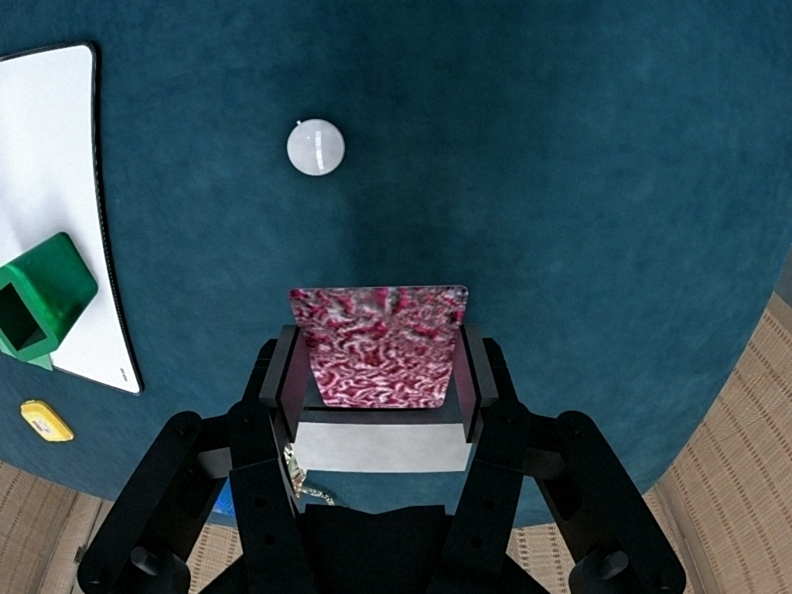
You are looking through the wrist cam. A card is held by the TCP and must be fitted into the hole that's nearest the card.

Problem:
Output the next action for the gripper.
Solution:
Swing the card's tail end 15° to the far side, pivoting on its leading end. Shift the card 0.92 cm left and 0.32 cm to the far side. Then push it straight in.
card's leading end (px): (383, 407)
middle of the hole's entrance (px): (365, 409)
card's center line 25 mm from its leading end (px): (382, 383)
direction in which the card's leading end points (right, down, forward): [0.00, 0.66, 0.75]
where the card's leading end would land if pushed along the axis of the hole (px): (383, 413)
